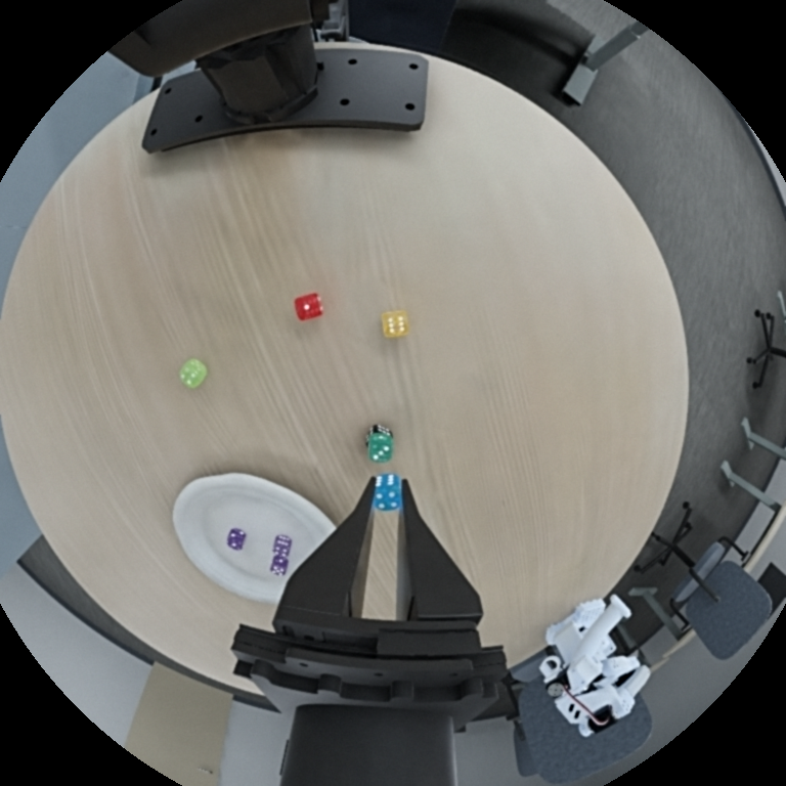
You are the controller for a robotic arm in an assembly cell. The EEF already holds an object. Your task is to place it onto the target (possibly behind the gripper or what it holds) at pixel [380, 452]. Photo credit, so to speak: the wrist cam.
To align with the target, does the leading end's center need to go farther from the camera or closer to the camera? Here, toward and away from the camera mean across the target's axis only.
closer
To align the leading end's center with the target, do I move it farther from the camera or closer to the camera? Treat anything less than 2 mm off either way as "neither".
closer
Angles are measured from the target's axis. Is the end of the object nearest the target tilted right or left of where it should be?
right
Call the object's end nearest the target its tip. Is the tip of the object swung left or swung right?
It's swung right.
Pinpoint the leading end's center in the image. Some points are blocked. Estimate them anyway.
[387, 484]
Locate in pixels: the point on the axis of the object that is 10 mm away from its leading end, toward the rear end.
[387, 495]
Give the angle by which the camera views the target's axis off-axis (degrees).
28.2
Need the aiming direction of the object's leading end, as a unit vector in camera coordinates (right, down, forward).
[0.03, -0.29, 0.96]
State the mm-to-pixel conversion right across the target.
1.7
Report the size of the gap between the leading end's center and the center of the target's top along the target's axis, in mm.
30
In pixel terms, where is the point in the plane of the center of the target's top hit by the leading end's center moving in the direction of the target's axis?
[384, 456]
